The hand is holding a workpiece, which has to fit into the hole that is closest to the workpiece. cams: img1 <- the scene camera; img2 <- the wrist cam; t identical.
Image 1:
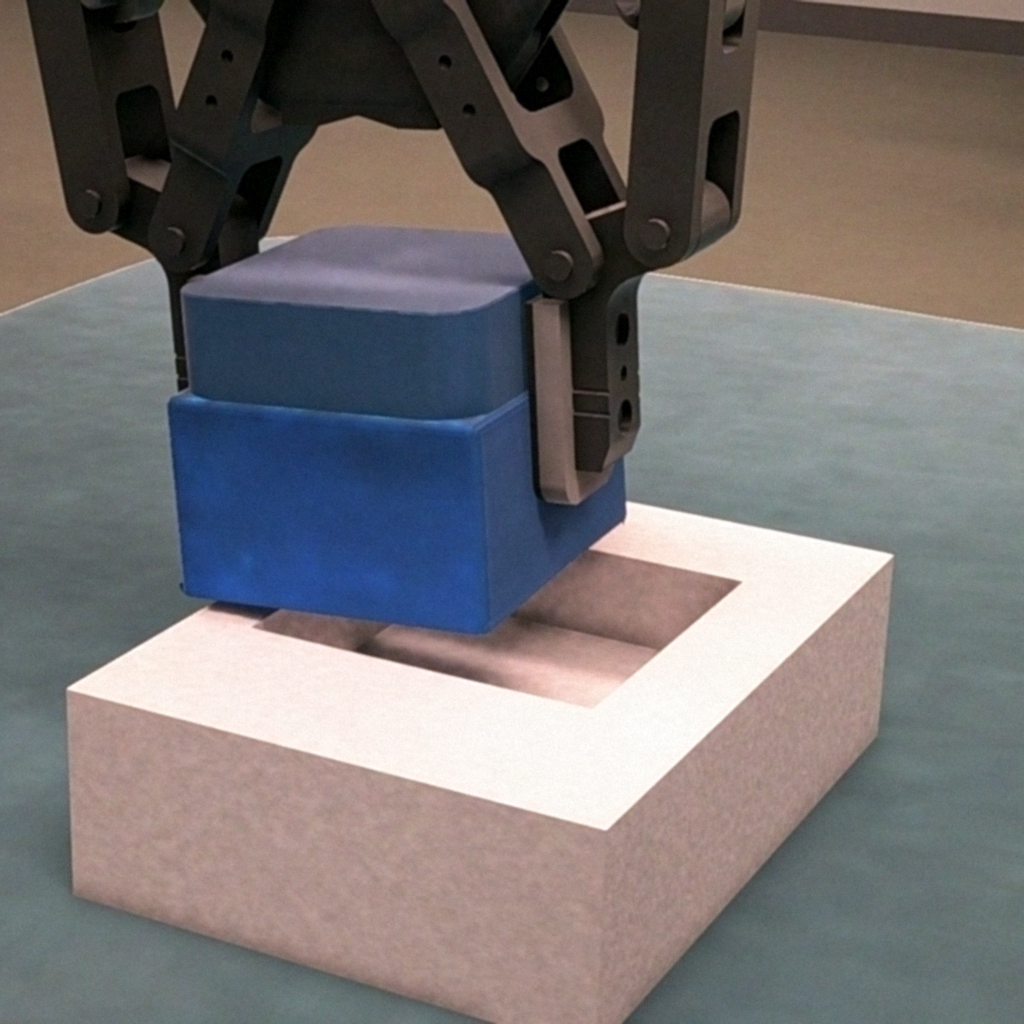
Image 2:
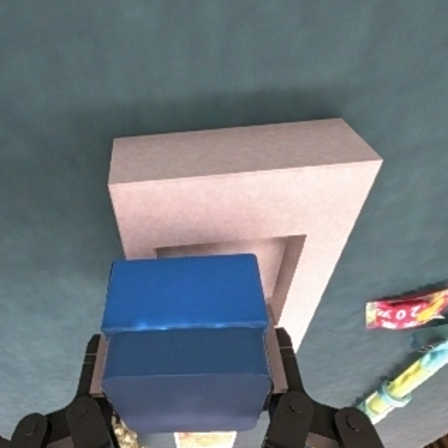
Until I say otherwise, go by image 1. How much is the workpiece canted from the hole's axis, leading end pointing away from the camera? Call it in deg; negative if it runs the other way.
-2
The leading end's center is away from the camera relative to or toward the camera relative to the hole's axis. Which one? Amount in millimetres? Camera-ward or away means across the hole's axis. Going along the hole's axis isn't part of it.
away, 10.0 mm
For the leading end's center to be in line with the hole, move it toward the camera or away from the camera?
toward
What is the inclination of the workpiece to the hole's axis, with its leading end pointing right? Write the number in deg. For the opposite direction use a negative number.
+4
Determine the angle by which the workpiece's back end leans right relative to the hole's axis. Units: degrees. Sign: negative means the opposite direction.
-4
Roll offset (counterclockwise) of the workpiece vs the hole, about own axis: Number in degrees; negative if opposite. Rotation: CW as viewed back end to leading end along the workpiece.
+1
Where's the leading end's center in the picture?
(410, 558)
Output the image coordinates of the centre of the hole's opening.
(504, 603)
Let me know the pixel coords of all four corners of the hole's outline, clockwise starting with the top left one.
(250, 627), (432, 515), (743, 581), (592, 709)
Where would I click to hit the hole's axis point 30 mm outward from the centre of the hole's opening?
(509, 451)
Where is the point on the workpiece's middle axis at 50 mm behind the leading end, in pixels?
(394, 301)
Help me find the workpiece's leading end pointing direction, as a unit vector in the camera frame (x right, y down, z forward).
[0.05, 0.95, 0.32]
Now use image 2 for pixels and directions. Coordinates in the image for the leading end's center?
(187, 302)
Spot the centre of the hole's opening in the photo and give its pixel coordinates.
(225, 293)
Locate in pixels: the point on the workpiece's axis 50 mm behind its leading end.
(188, 393)
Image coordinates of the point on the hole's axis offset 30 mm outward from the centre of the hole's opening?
(235, 340)
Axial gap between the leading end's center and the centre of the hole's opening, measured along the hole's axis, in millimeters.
4.7 mm
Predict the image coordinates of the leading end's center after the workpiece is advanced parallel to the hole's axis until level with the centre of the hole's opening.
(186, 296)
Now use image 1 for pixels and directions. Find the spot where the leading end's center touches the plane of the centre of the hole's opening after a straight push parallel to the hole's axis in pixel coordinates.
(409, 581)
